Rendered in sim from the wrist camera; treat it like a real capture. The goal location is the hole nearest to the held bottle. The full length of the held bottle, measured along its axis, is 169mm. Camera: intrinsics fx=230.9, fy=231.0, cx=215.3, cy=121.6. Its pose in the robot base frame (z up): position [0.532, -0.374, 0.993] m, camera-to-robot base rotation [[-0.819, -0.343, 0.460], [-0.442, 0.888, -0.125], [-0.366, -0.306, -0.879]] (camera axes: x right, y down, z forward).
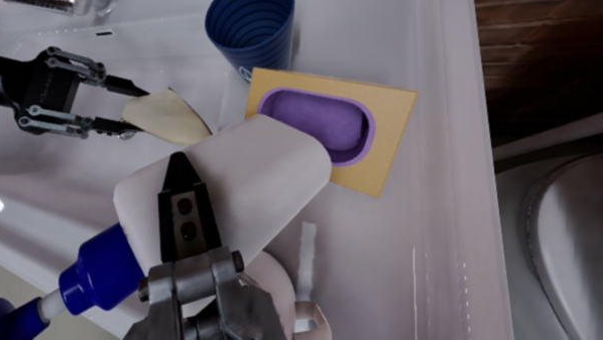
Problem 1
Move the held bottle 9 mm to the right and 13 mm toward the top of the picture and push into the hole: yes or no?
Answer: No. Tilt the held bottle's rear end 22° to the right and 17° toward the top of the picture, pivoting on its leading end. Then make that move, and guide it straight in.

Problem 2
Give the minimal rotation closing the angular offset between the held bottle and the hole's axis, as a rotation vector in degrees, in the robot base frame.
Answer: [22, -16, 9]

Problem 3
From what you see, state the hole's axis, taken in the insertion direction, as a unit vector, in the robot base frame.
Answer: [0.00, -0.49, -0.87]

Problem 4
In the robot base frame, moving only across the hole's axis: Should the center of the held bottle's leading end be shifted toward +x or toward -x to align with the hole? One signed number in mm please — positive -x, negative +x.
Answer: 6
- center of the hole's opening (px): (307,125)
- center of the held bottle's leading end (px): (287,145)
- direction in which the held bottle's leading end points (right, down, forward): [0.79, -0.39, 0.47]
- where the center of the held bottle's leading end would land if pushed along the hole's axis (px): (293,140)
